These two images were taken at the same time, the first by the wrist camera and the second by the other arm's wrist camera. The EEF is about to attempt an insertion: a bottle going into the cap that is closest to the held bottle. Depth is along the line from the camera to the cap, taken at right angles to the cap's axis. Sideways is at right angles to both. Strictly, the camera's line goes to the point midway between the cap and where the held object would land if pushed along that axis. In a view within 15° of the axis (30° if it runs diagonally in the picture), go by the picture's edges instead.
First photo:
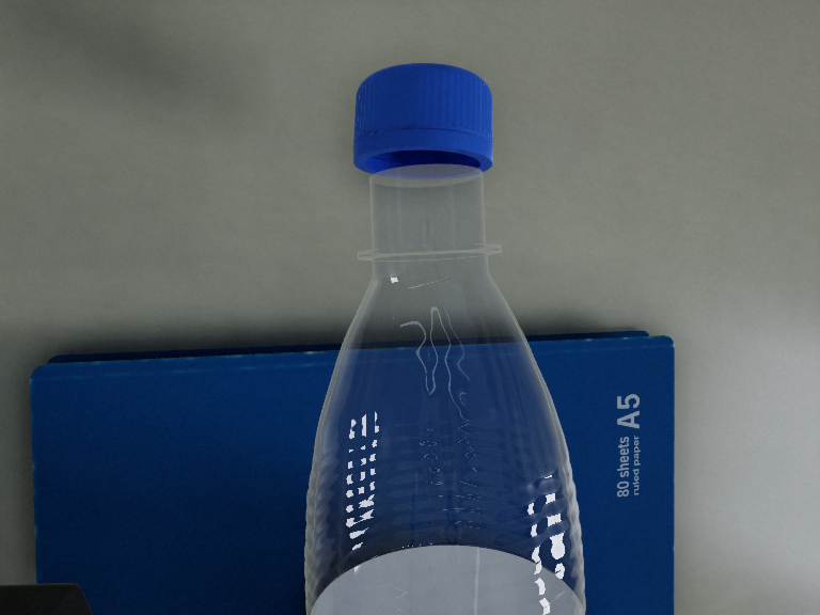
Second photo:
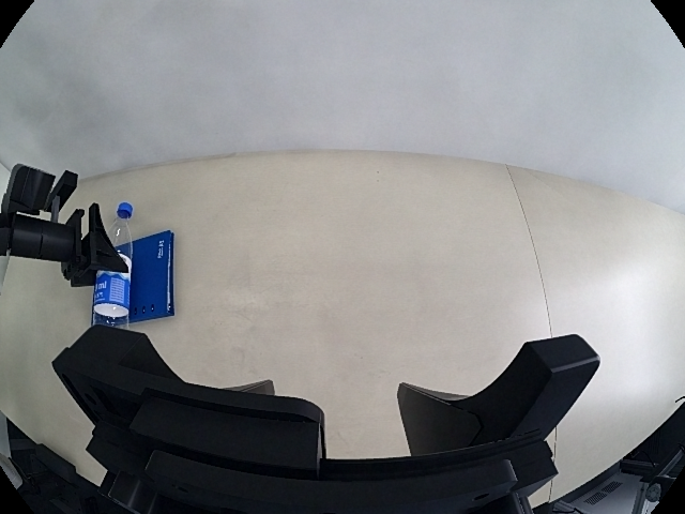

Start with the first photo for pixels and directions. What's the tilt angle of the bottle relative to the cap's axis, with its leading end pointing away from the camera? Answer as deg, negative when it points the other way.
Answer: -0.9

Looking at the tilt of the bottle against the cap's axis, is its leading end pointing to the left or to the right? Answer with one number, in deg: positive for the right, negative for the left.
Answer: -3.6

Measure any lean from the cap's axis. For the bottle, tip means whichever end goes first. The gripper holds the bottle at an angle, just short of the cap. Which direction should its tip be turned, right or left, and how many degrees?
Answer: Right, 3.6 degrees

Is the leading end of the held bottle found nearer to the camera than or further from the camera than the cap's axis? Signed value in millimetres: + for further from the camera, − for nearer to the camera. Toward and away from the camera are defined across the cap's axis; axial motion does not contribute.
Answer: -3

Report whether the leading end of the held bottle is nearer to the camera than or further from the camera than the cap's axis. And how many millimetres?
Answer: nearer, 3 mm
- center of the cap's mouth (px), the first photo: (422, 165)
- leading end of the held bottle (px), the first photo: (426, 176)
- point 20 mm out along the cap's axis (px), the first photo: (421, 253)
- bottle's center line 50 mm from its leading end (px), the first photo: (436, 399)
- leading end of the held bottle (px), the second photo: (122, 214)
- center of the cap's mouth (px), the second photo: (124, 214)
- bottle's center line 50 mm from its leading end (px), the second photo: (118, 236)
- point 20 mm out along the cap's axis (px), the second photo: (121, 222)
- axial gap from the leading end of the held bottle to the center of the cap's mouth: 3 mm
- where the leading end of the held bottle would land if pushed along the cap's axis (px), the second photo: (123, 213)
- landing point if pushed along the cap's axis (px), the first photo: (426, 162)
